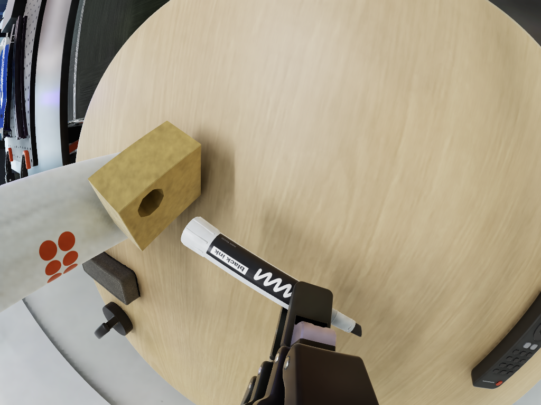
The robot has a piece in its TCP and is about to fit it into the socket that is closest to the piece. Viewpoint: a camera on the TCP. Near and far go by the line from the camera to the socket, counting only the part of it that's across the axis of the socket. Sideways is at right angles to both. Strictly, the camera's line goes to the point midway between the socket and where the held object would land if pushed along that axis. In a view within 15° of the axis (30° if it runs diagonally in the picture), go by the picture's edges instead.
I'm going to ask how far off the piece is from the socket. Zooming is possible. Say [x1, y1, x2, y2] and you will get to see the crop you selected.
[100, 140, 300, 340]
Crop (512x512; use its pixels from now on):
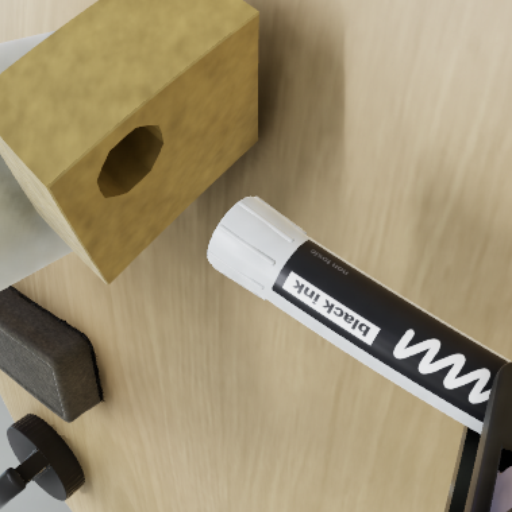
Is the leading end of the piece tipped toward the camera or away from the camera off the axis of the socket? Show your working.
If it were straight, the piece would be seen about 71° from end-on
It's seen about 69° from end-on
Its tail end leans 71 - 69 = 2° toward the camera, so its leading end points away from the camera
Final answer: Away
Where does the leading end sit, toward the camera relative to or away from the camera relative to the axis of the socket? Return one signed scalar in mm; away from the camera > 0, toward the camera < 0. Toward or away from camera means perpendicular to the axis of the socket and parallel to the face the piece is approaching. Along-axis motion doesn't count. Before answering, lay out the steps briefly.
Leading end at (232, 230), socket at (131, 161)
Gap along the axis ≈ 35.7 mm
Pushed straight in, it lands at (133, 143)
Its miss has a component of 10.4 px toward the camera
Scale that way ≈ 1.89 px/mm
Offset = 10.4 / 1.89 = 5.5 mm
Final answer: -5.5
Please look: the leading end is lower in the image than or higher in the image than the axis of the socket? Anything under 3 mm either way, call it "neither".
Higher
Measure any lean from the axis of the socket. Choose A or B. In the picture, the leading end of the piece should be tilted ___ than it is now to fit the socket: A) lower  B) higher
B
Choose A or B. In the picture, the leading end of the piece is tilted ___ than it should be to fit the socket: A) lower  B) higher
A
